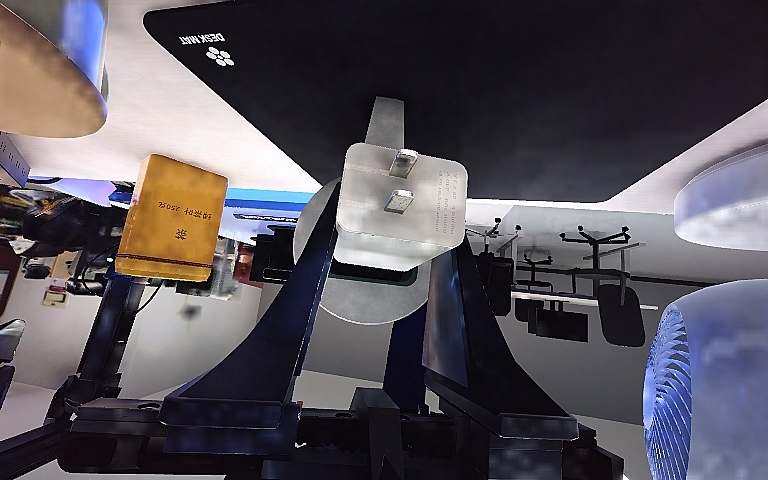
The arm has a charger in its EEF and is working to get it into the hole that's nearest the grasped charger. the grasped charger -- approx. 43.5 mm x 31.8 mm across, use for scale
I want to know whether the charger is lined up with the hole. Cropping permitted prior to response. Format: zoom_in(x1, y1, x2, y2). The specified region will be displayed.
zoom_in(290, 110, 480, 300)
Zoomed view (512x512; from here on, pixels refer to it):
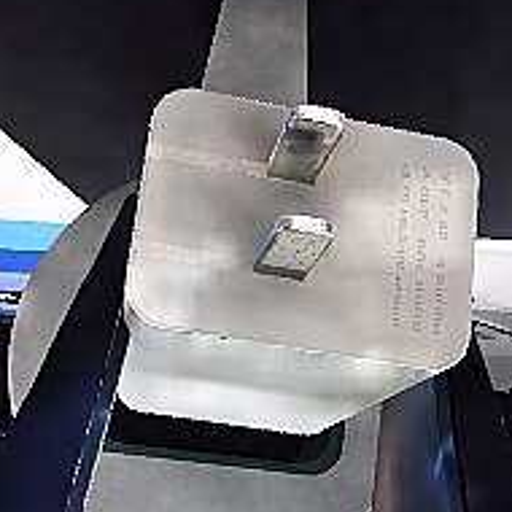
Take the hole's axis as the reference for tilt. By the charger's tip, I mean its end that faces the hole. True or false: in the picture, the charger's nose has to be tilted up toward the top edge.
True
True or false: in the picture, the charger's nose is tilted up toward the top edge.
False
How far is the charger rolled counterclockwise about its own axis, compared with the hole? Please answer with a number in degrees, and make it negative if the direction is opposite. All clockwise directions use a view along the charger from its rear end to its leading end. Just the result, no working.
-0.7
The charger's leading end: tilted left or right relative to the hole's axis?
left
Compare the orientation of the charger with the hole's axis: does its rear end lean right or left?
right
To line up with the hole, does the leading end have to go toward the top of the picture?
no
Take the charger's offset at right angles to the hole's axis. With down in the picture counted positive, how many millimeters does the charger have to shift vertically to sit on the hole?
2.4 mm
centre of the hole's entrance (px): [222, 363]
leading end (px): [233, 346]
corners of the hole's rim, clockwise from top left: [116, 260], [346, 292], [329, 467], [90, 439]
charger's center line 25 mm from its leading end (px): [255, 313]
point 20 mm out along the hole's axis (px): [231, 348]
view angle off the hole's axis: 9.2°
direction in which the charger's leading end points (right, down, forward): [-0.17, 0.22, 0.96]
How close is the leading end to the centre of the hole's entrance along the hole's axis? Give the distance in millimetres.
Can't tell exactly from nearly end-on: probably 4 to 22 mm. A look from the side would settle it.
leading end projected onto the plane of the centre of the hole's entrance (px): [229, 352]
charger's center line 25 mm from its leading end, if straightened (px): [246, 322]
